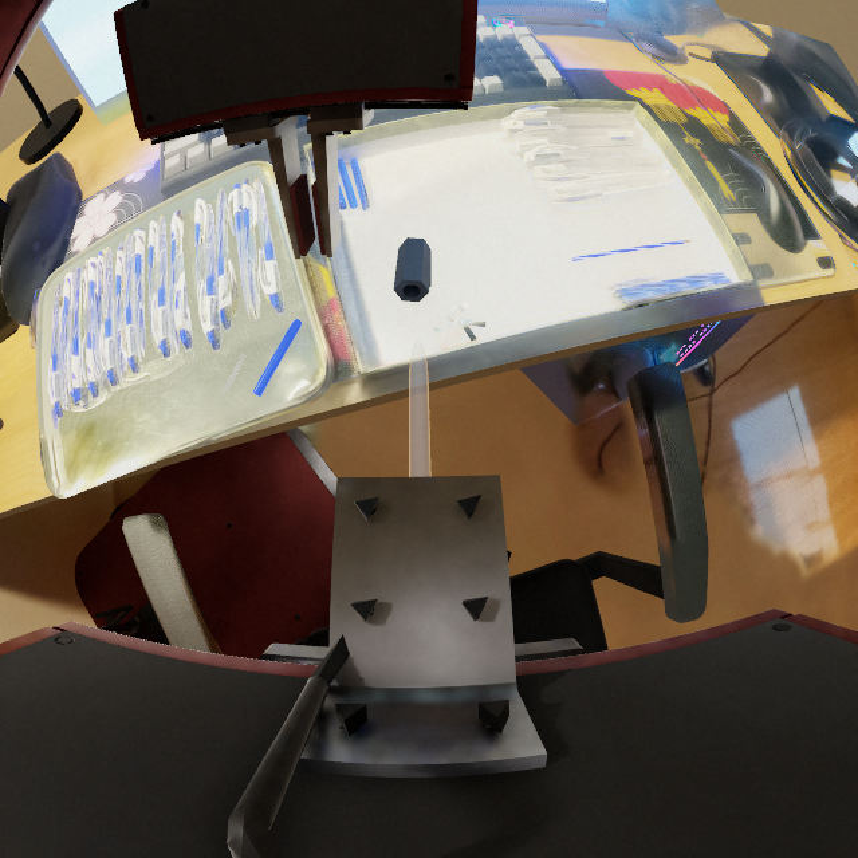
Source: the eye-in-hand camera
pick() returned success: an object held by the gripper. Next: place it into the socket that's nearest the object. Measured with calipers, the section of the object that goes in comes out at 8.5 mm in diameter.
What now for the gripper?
Swing the object's rear end 3.1° left, pivoting on its leading end. Move the object 5 mm left and 2 mm closer to the camera. Then push it straight in.

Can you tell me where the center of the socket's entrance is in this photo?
(411, 291)

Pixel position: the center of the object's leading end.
(418, 342)

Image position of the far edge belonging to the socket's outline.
(411, 297)

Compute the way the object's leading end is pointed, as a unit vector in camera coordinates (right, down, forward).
[-0.02, -0.89, 0.45]

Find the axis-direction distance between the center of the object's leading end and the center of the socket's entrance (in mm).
33

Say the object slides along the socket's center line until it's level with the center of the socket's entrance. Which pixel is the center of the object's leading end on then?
(421, 294)

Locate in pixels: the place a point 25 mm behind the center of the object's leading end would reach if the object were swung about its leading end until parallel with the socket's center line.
(415, 386)
